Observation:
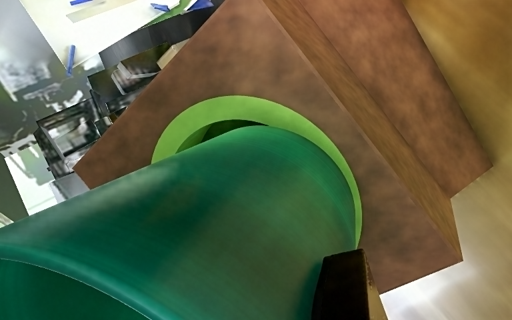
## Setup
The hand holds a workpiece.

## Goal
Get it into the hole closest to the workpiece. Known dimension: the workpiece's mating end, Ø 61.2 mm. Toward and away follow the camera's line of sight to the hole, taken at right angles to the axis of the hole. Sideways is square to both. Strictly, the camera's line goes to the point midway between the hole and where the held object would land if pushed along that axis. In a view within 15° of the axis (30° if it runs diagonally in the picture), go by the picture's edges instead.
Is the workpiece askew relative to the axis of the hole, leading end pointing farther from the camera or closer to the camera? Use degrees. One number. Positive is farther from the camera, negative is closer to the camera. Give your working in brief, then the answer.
Leading end at (269,204)
50 mm back along its center line: (199,309)
If it were straight, that would be at (197,306)
The difference has a component of 1.9 px farther from the camera
At about 3.08 px/mm, that's 1.9 / 3.08 = 0.6 mm
Its tail end leans asin(0.6 / 50) = 1° that way, so its leading end points closer to the camera
Final answer: -1

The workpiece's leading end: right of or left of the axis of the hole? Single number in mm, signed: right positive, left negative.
+6.0

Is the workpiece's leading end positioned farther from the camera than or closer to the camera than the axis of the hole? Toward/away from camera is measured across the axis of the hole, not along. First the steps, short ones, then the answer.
Leading end at (269,204), hole at (245,207)
Gap along the axis ≈ 7.0 mm
Pushed straight in, it lands at (276,195)
Its miss has a component of 28.1 px closer to the camera
Scale that way ≈ 2.33 px/mm
Offset = 28.1 / 2.33 = 12.1 mm
Final answer: Closer
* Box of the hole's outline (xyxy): [167, 119, 336, 283]
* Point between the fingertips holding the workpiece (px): (330,302)
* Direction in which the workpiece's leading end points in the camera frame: [0.34, -0.36, 0.87]
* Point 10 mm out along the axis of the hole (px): (234,220)
